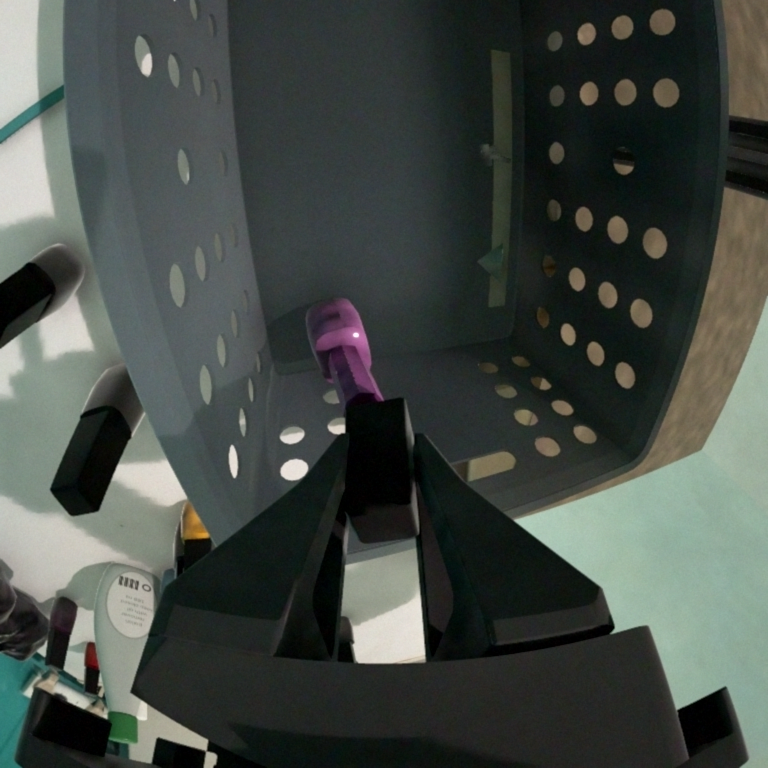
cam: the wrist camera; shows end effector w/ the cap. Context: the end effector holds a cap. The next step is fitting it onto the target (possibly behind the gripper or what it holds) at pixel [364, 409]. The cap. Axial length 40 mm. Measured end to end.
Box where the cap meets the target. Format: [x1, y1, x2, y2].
[290, 370, 520, 600]
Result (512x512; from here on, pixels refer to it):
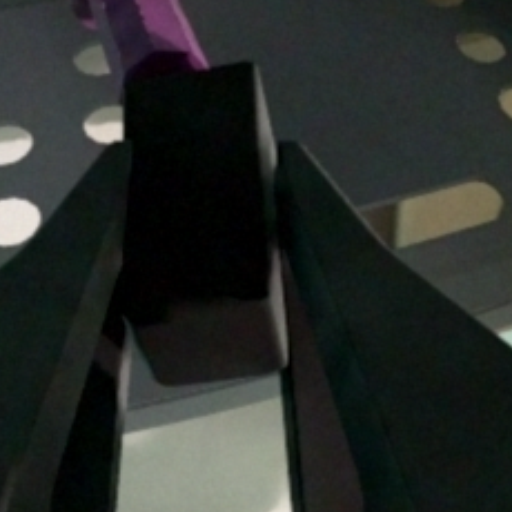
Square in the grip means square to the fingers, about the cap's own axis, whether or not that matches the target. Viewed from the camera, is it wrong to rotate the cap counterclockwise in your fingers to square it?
Yes
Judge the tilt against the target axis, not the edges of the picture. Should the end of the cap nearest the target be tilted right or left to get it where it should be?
left
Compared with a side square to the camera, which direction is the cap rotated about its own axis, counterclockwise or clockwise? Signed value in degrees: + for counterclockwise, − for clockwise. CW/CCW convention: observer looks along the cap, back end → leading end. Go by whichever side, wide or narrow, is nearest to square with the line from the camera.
11
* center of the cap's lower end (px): (201, 123)
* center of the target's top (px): (165, 88)
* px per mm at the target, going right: 6.4
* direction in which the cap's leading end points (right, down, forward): [-0.02, -0.56, 0.83]
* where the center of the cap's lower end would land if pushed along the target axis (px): (185, 84)
